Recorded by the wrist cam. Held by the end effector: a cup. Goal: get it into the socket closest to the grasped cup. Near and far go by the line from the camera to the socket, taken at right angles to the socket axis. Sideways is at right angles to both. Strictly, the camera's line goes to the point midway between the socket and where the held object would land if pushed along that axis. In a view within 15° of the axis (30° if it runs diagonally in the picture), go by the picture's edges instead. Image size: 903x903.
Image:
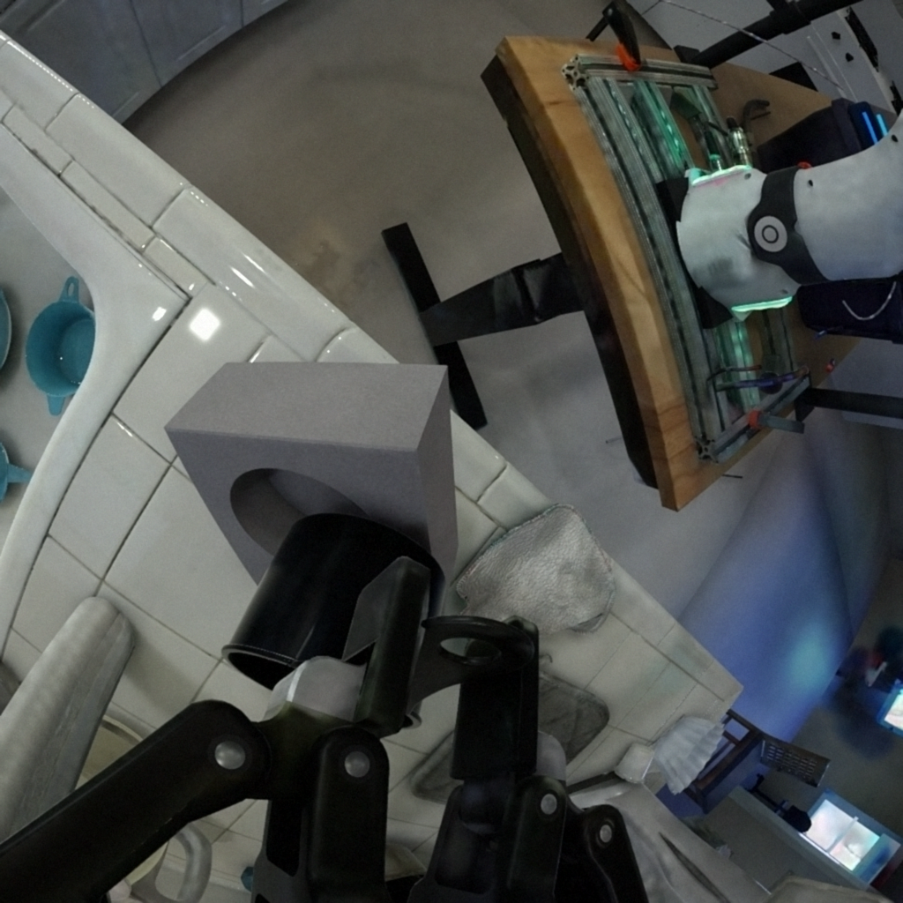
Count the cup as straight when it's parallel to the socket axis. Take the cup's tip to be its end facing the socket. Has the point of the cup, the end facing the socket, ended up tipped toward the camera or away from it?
Toward the camera
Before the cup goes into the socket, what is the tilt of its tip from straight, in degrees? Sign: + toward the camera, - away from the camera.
+2°
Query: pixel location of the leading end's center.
(366, 562)
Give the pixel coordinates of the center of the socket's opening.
(304, 531)
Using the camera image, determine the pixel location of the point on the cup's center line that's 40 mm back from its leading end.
(335, 646)
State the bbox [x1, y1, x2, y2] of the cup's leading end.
[291, 509, 446, 602]
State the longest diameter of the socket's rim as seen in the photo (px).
171 px
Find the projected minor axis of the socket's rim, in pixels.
88 px
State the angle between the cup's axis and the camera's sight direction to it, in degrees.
62 deg
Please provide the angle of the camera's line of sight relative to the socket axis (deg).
59 deg
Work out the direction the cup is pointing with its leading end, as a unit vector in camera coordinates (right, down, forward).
[0.20, -0.67, 0.71]
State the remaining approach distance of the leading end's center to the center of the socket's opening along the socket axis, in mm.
3.7 mm
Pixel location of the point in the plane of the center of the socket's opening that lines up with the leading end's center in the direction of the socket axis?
(368, 555)
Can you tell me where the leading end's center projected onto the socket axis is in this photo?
(301, 537)
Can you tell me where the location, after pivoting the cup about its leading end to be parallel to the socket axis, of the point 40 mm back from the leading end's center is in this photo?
(336, 646)
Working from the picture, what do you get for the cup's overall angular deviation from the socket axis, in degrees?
2 deg
